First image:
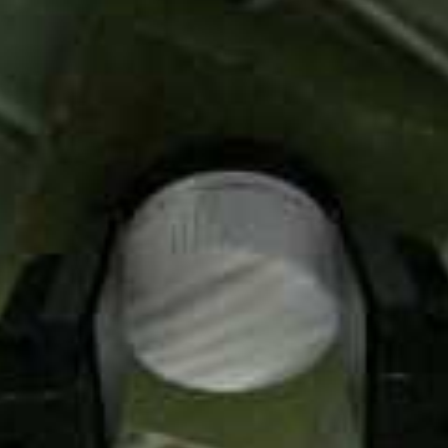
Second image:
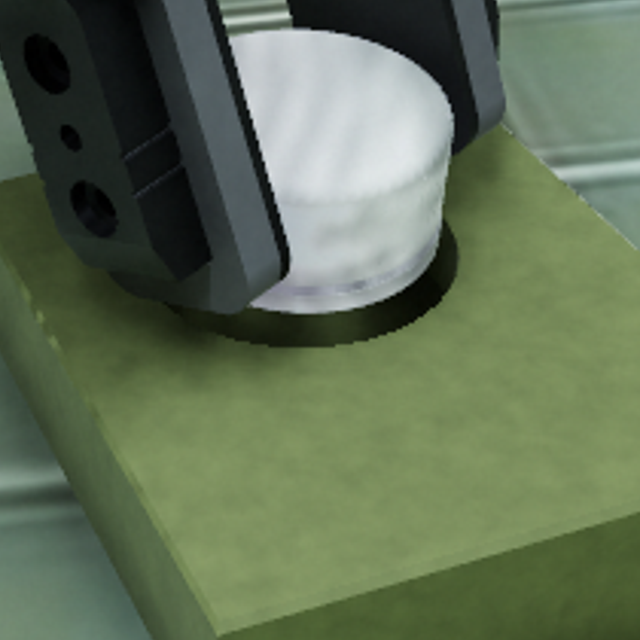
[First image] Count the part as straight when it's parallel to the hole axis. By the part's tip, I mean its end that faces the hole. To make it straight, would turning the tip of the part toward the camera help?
No
